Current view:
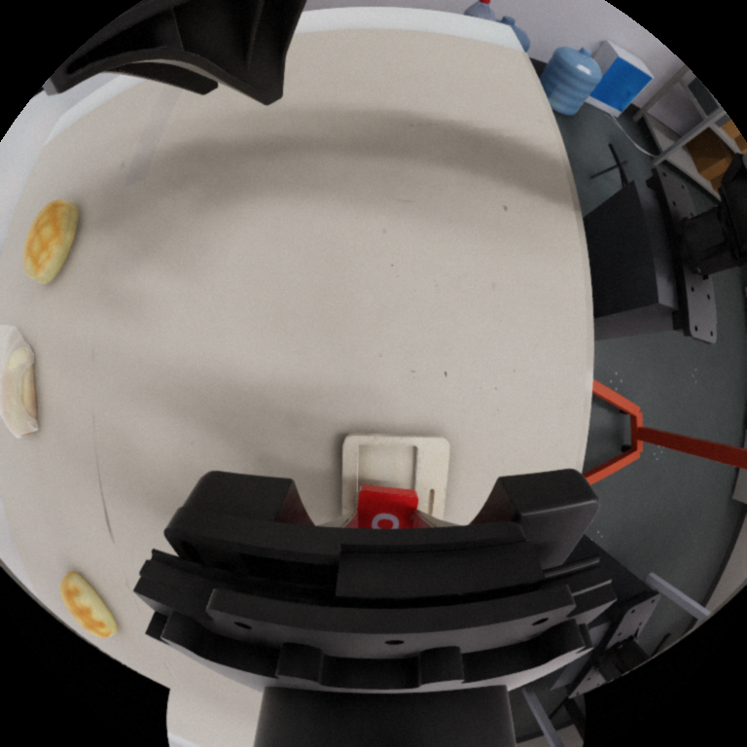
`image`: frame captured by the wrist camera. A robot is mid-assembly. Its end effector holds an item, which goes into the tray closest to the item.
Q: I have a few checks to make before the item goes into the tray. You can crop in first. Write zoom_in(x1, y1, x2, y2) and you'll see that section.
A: zoom_in(270, 410, 470, 610)
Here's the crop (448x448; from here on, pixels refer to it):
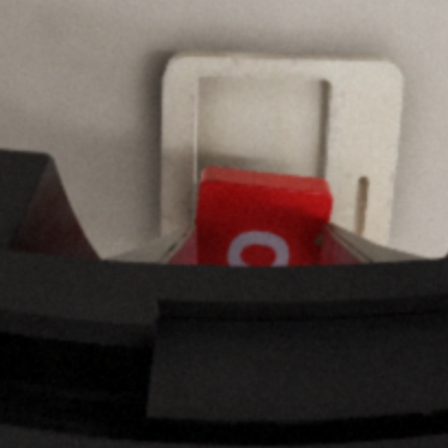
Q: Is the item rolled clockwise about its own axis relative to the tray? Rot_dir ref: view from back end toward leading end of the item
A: Yes
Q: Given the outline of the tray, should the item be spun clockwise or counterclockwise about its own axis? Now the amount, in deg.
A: Counterclockwise, 5°
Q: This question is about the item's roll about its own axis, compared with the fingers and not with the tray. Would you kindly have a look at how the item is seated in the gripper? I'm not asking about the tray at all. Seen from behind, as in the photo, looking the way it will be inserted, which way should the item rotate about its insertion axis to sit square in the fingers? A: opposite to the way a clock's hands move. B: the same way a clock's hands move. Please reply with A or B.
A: A
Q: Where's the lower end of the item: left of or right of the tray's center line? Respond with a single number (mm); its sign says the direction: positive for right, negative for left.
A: -0.4
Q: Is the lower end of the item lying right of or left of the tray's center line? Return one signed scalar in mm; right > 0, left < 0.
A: -0.4
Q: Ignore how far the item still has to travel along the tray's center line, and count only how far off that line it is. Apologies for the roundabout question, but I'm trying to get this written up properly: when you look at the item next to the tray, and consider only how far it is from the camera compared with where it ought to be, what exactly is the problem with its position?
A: It's too far from the camera
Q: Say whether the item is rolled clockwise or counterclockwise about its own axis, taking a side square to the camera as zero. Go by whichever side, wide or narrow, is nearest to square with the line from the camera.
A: Clockwise
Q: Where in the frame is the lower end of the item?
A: x=258, y=229
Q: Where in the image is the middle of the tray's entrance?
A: x=258, y=203
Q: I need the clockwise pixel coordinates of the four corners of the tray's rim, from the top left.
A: x=196, y=74, x=332, y=79, x=314, y=310, x=191, y=307
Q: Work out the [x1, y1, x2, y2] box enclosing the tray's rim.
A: [191, 74, 332, 310]
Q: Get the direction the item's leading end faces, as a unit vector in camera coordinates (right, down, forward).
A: [0.03, -0.01, 1.00]
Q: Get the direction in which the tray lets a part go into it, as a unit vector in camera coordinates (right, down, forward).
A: [0.02, -0.01, 1.00]
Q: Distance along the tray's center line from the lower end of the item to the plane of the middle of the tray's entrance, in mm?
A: 10.2 mm
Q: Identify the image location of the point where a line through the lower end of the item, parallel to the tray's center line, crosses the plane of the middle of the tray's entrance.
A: x=257, y=212
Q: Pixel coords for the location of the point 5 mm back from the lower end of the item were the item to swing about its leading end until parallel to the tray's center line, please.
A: x=258, y=237
